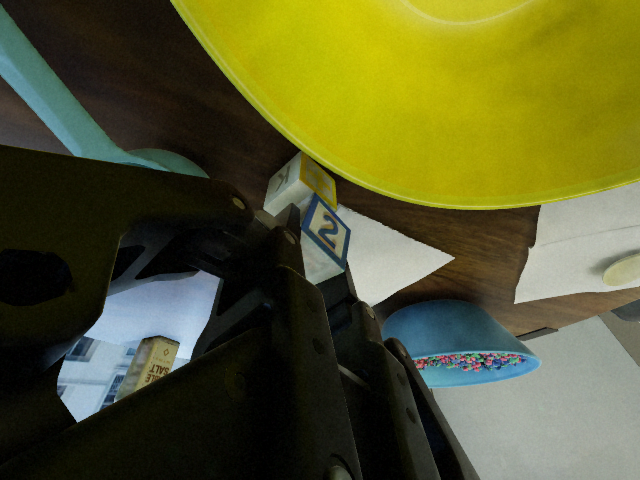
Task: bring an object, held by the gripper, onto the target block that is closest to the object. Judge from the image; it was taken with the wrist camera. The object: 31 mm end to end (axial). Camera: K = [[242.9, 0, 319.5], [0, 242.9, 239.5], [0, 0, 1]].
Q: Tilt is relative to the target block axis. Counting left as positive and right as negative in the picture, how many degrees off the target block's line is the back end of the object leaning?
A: 12°
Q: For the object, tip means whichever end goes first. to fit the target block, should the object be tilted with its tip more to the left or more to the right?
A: left
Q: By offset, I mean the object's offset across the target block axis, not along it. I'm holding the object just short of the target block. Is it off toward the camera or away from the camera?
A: It's off away from the camera.
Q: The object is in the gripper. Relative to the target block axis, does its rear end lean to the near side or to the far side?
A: near side
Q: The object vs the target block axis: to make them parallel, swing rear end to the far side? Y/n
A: yes
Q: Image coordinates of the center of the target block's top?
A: [300, 210]
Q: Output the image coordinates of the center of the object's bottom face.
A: [314, 224]
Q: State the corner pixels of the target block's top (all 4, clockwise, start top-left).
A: [261, 209], [298, 178], [338, 211], [301, 235]
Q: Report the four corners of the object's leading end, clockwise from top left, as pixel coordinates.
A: [277, 219], [314, 190], [352, 230], [313, 252]
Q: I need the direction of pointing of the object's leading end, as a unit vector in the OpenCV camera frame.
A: [0.20, -0.64, 0.74]
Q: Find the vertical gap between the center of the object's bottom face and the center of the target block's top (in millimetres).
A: 6.0
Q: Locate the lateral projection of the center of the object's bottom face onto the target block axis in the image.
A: [299, 218]
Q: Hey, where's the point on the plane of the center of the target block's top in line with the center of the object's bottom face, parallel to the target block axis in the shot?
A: [314, 217]
